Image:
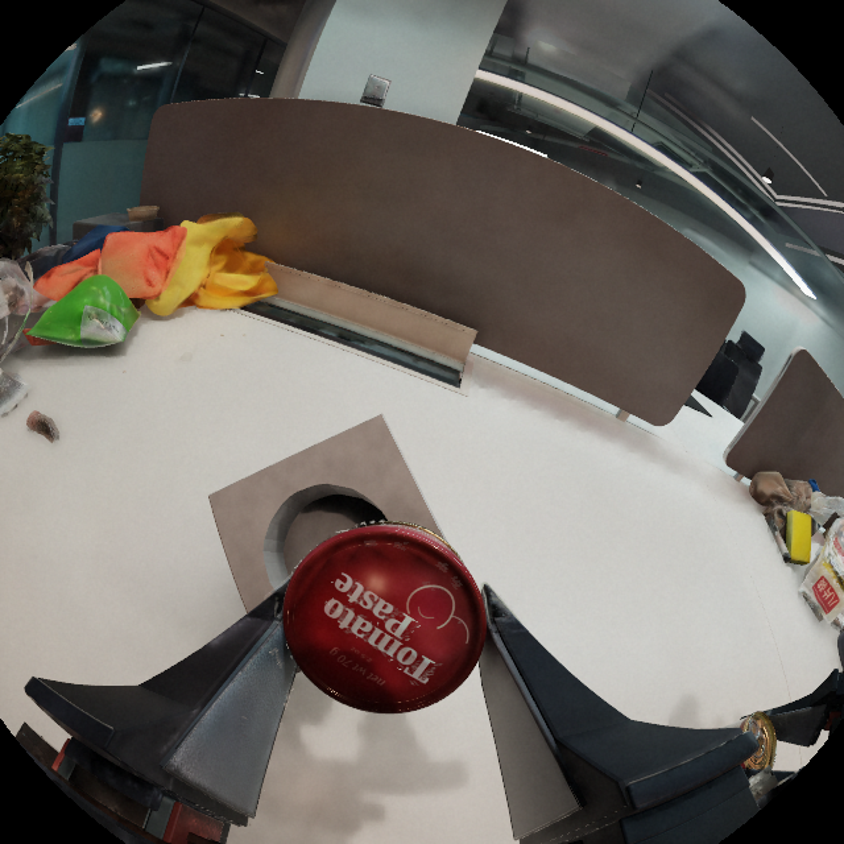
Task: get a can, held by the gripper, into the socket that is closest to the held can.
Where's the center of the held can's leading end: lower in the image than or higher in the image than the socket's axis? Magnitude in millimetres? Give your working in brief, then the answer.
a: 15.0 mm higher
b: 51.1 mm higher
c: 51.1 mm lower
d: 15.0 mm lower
Leading end at [393, 596], socket at [328, 552]
Gap along the axis ≈ 14.5 mm
Pushed straight in, it lands at [396, 593]
Its miss has a component of 37.2 px down in the image
Scale that way ≈ 2.48 px/mm
Offset = 37.2 / 2.48 = 15.0 mm
Final answer: d
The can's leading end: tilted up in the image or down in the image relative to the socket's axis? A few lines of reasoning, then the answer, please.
Leading end at [393, 596]
30 mm back along its center line: [384, 619]
If it were straight, that would be at [384, 608]
The difference has a component of 11.6 px down in the image
At about 3.56 px/mm, that's 11.6 / 3.56 = 3.3 mm
Its back end leans asin(3.3 / 30) = 6° that way, so its leading end points up in the image
Final answer: Up
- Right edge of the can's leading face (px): [471, 596]
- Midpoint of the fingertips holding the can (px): [389, 596]
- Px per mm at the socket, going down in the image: 2.5
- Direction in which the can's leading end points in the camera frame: [0.00, 0.27, 0.96]
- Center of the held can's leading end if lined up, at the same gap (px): [317, 551]
